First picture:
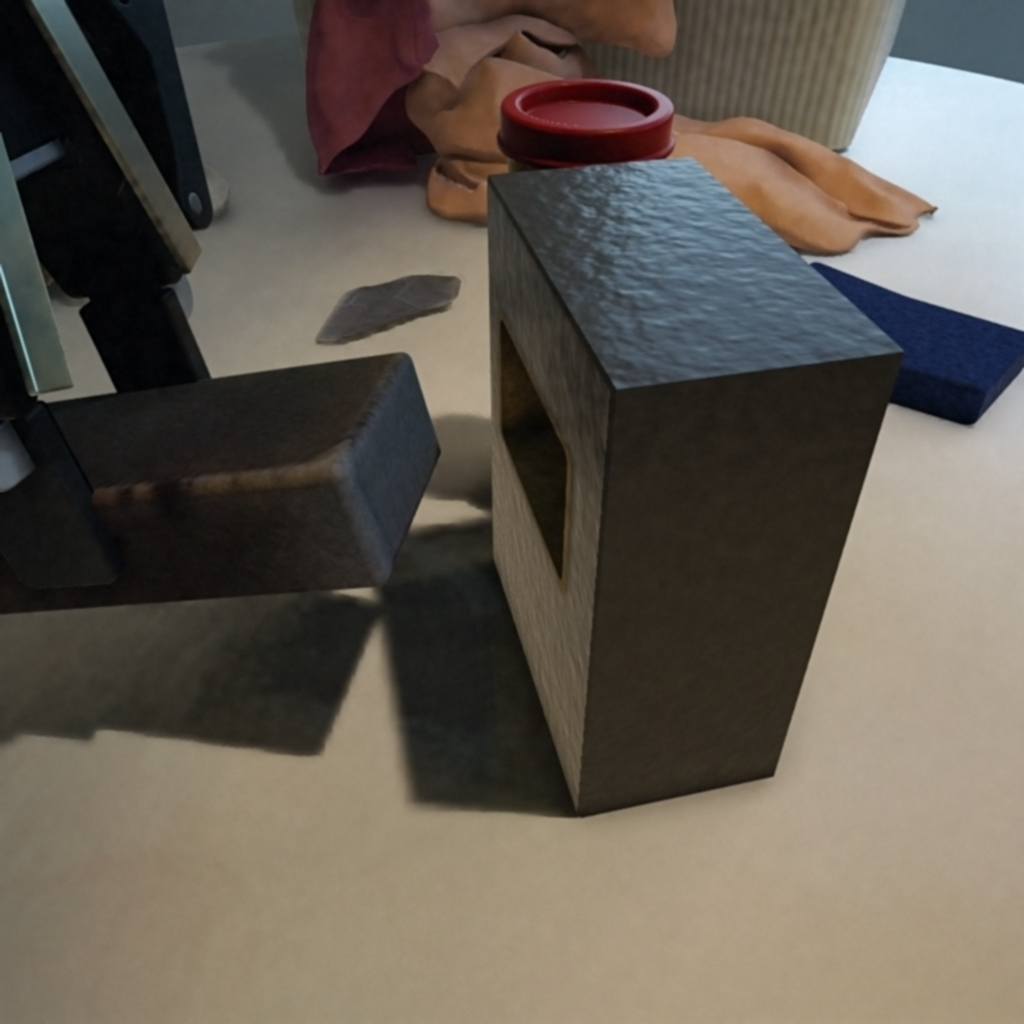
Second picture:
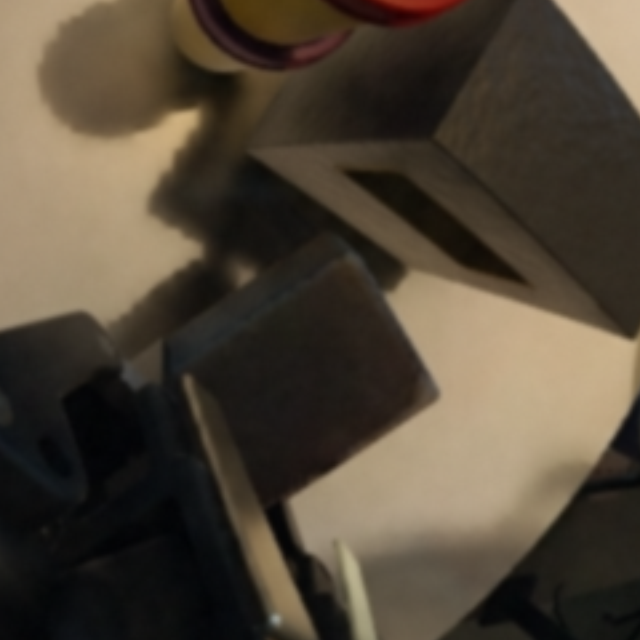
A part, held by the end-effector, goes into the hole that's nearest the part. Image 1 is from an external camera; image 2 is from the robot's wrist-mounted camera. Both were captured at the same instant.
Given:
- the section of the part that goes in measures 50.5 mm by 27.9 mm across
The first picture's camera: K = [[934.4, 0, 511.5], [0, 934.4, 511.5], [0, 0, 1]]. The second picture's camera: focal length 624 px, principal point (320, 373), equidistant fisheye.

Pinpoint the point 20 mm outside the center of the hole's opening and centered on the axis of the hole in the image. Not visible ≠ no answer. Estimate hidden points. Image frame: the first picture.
(435, 455)

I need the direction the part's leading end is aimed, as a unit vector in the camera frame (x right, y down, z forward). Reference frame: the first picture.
[0.96, -0.09, -0.27]

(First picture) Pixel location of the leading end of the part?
(401, 461)

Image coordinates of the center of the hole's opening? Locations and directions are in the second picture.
(437, 226)

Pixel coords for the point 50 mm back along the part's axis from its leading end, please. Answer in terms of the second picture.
(236, 412)

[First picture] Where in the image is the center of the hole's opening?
(529, 442)

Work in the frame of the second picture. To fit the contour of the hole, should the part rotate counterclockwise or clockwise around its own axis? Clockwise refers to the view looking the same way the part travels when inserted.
Clockwise

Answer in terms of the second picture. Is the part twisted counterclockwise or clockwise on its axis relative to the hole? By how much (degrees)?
Counterclockwise, 7°

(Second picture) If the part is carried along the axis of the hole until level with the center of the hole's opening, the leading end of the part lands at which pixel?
(437, 226)

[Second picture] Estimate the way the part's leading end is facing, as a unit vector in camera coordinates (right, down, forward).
[0.83, -0.55, -0.05]

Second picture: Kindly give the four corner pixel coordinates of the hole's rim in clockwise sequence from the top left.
(338, 169), (401, 172), (531, 286), (462, 267)

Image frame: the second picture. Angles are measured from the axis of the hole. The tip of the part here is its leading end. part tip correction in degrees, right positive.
-26

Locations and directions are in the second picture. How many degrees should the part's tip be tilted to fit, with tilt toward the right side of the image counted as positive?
-26°

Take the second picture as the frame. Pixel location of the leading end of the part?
(388, 310)

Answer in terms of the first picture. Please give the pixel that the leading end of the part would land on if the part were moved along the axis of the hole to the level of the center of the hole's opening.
(529, 443)

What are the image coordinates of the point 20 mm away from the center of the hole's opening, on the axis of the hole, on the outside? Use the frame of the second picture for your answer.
(401, 288)

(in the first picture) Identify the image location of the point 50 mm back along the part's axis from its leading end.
(190, 484)

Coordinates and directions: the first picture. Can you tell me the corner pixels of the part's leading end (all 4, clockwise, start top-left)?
(413, 348), (446, 453), (387, 590), (342, 472)

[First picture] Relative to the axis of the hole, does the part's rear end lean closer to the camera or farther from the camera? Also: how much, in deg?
Farther, 26°

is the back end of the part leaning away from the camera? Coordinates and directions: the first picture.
yes
